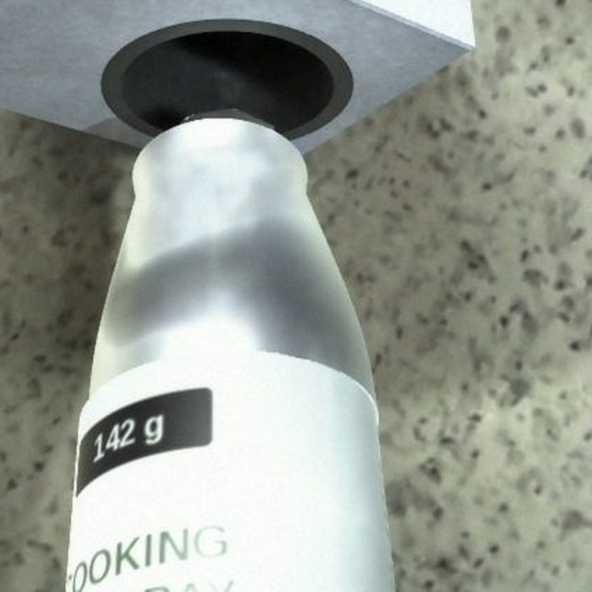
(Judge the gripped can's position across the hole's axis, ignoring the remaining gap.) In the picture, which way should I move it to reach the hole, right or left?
right
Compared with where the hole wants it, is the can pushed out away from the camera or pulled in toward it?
Pushed out
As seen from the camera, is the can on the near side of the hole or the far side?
far
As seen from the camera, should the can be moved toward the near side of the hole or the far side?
near
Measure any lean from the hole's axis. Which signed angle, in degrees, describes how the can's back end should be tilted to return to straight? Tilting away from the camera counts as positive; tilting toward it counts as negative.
+15°
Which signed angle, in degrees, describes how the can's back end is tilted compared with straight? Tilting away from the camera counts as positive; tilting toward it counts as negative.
-15°
